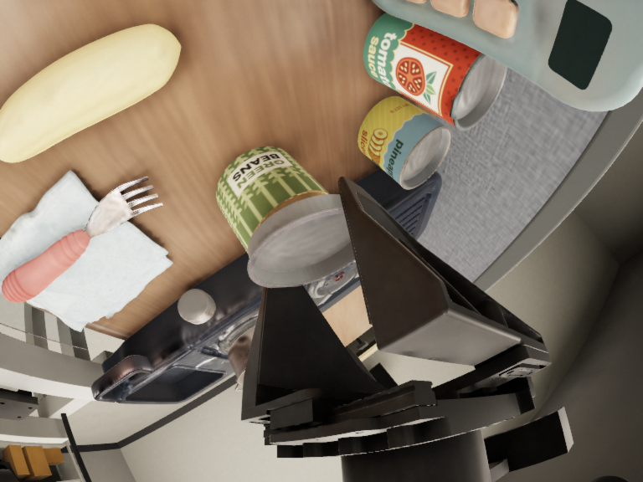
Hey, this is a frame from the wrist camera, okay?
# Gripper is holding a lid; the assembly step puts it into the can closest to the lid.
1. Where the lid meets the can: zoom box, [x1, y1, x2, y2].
[70, 50, 410, 390]
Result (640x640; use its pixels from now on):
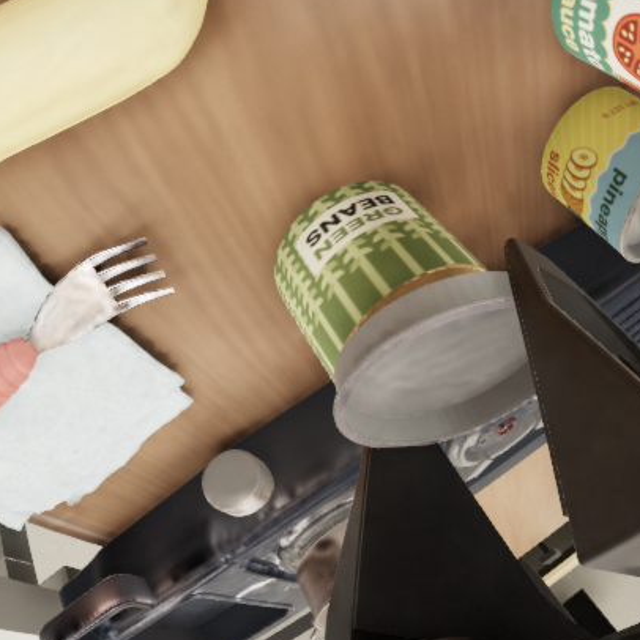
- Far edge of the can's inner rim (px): (448, 373)
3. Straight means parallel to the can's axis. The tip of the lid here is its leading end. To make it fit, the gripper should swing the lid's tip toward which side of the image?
Left
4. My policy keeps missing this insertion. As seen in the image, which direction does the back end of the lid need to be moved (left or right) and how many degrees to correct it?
Right, 14 degrees
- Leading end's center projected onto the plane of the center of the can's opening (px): (395, 287)
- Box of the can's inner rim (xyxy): [339, 267, 494, 404]
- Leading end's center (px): (447, 350)
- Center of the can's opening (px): (421, 341)
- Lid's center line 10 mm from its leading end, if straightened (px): (469, 378)
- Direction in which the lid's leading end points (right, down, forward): [-0.36, -0.81, 0.46]
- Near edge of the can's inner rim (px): (386, 298)
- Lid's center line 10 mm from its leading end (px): (461, 383)
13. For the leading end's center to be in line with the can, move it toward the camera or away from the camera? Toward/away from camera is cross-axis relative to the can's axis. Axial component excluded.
Away
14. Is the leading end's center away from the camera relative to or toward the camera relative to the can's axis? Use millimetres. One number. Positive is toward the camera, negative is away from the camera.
+32
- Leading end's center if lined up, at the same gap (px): (467, 398)
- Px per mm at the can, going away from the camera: 1.6
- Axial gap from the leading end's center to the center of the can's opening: 26 mm
